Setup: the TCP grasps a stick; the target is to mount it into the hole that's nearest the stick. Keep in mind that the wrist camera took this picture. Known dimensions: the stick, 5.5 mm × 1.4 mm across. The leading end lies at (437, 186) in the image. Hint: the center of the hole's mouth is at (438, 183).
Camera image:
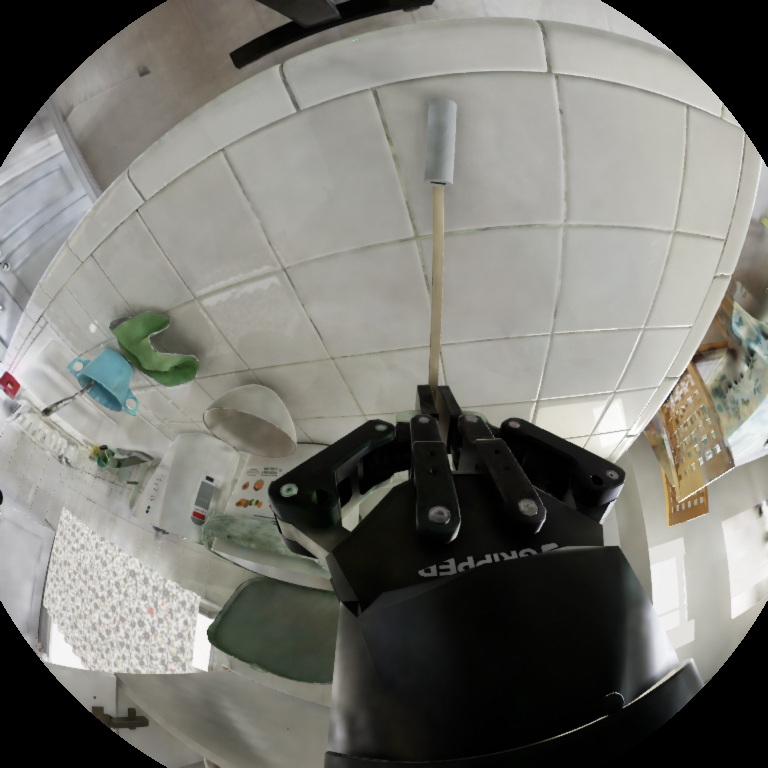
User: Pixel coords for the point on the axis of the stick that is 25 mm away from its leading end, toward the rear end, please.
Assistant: (438, 232)
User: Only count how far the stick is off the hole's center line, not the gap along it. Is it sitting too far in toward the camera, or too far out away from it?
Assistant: Too far in toward the camera
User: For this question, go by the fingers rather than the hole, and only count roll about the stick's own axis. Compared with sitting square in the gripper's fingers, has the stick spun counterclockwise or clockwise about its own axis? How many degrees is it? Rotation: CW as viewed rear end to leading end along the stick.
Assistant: Unclear from this view: somewhere between 34.0° clockwise and 9.0° counterclockwise. A closer look or another angle would help.
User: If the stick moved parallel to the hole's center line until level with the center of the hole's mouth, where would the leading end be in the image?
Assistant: (438, 181)
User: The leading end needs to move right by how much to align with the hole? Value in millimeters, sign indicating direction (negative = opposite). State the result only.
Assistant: 0
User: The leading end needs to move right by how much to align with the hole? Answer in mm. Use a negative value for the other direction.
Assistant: 0
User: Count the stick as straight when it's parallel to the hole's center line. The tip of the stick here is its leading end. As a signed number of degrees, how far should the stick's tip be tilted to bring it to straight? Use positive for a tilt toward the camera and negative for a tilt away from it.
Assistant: +2.1°
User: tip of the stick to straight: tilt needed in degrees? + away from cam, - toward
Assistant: -2.1°
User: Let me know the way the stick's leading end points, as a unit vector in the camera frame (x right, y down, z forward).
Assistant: [0.00, -0.94, -0.35]
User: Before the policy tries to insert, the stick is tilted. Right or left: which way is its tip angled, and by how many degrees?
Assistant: Left, 4.4 degrees
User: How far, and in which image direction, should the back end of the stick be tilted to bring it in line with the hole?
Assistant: 4.4° to the left
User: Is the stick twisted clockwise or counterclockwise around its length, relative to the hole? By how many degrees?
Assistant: Unclear from this view: probably between 35.0° clockwise and 8.0° counterclockwise. A closer look or another angle would help.
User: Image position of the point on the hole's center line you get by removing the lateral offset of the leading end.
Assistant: (437, 188)
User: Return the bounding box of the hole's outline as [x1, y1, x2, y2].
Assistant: [430, 181, 446, 184]
